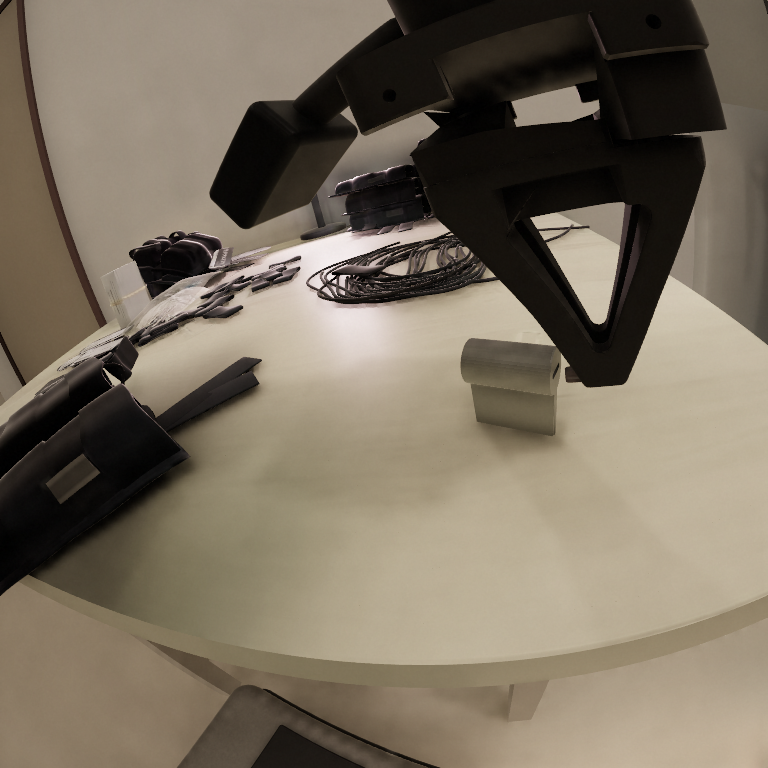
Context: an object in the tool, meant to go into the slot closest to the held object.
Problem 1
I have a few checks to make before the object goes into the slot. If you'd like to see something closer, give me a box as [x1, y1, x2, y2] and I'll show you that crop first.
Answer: [520, 330, 620, 430]
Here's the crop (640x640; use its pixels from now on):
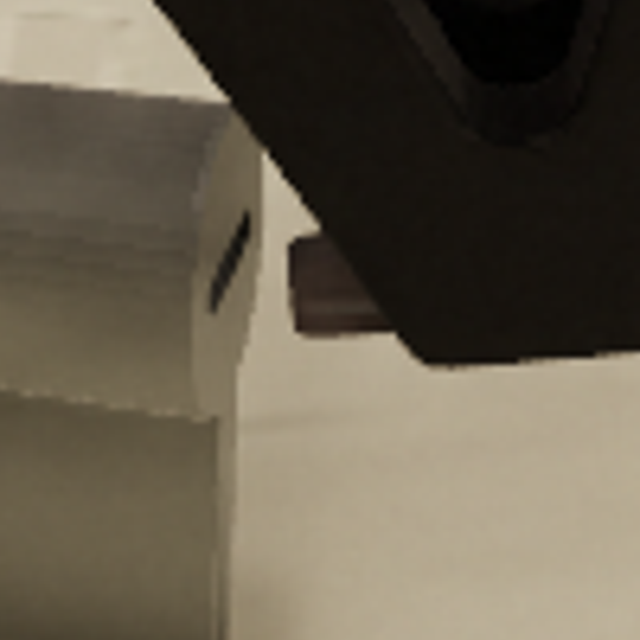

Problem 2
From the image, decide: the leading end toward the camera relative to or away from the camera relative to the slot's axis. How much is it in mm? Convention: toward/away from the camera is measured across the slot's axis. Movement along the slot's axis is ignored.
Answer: 2 mm toward

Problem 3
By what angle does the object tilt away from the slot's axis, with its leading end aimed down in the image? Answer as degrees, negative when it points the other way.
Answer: 12.0

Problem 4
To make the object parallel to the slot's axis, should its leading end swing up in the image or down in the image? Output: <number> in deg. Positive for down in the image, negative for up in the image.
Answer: -12.0

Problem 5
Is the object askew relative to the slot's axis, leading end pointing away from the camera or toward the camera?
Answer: Toward

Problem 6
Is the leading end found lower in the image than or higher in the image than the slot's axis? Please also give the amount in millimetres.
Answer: 1 mm lower

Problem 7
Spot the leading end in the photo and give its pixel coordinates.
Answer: (286, 286)

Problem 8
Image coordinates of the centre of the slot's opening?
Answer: (230, 262)

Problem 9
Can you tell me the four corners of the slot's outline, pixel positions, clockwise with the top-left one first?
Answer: (250, 200), (250, 236), (208, 328), (208, 291)

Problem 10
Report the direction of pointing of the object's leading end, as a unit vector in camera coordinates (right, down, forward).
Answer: [-0.85, 0.08, 0.52]

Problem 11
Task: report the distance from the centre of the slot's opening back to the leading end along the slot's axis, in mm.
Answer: 4

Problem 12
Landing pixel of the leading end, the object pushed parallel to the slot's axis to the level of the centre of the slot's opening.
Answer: (222, 277)

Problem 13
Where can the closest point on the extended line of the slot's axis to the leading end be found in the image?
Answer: (293, 271)
